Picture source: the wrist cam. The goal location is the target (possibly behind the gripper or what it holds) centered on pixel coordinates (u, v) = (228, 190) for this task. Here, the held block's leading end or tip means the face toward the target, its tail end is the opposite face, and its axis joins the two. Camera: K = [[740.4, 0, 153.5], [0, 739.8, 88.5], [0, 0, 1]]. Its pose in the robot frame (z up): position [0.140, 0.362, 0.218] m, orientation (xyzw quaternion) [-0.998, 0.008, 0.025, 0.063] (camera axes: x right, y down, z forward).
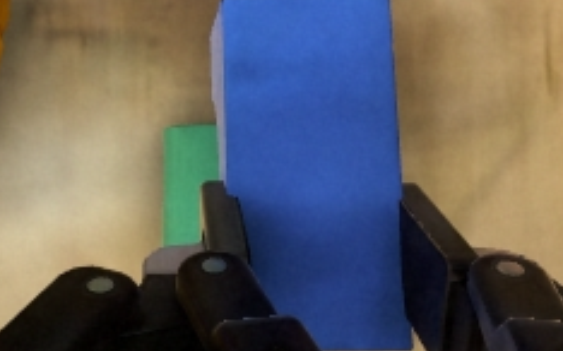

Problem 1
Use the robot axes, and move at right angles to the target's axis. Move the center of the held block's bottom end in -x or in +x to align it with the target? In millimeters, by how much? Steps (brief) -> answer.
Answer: Move right ≈ -14.2 mm, along [1.00, -0.01, 0.00]
Move down in the image ≈ 4.4 mm, along [-0.01, -1.00, 0.00]
x: -14.2 × 1.0 + 4.4 × -0.01 = -14.2 mm
=> 14.2 mm -x

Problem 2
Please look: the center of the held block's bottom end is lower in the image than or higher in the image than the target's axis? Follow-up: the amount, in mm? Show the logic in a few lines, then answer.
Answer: Leading end at (283, 173), target at (228, 190)
Gap along the axis ≈ 4.6 mm
Pushed straight on, it lands at (281, 173)
Its miss has a component of 16.6 px up in the image
Scale that way ≈ 3.79 px/mm
Offset = 16.6 / 3.79 = 4.4 mm
=> 4.4 mm higher

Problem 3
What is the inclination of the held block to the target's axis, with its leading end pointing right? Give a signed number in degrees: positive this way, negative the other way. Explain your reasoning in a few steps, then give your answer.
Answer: Leading end at (283, 173)
30 mm back along its center line: (307, 168)
If it were straight, that would be at (300, 171)
The difference has a component of 6.6 px right
At about 4.6 px/mm, that's 6.6 / 4.6 = 1.4 mm
Its tail end leans asin(1.4 / 30) = 3° that way, so its leading end points left
=> -3

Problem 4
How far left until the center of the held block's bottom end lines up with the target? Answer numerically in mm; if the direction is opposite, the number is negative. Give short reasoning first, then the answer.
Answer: Leading end at (283, 173), target at (228, 190)
Gap along the axis ≈ 4.6 mm
Pushed straight on, it lands at (281, 173)
Its miss has a component of 53.8 px right
Scale that way ≈ 3.79 px/mm
Offset = 53.8 / 3.79 = 14.2 mm
=> +14.2

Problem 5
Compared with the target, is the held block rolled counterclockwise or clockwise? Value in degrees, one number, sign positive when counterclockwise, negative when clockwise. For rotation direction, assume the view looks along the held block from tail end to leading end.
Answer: +1

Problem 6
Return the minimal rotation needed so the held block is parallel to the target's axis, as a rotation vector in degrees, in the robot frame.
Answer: [1, -3, 0]

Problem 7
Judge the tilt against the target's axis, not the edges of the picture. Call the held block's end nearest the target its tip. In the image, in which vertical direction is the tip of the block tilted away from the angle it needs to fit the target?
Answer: Down

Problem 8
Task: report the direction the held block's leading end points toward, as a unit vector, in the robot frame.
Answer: [-0.05, -0.03, -1.00]

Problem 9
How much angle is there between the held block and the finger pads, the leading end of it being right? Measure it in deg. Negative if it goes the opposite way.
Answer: 0

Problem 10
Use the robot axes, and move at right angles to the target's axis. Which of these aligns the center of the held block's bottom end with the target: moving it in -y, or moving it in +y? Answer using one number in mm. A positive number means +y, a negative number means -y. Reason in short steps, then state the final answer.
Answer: Move right ≈ -14.2 mm, along [1.00, -0.01, 0.00]
Move down in the image ≈ 4.4 mm, along [-0.01, -1.00, 0.00]
y: -14.2 × -0.01 + 4.4 × -1.0 = -4.3 mm
=> -4.3

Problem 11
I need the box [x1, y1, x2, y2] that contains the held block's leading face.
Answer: [209, 31, 362, 323]

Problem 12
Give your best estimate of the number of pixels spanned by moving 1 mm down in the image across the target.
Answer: 3.8

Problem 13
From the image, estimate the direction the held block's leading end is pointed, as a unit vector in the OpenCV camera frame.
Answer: [0.00, 0.15, 0.99]

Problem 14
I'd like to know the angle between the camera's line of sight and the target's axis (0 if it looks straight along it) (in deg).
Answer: 3
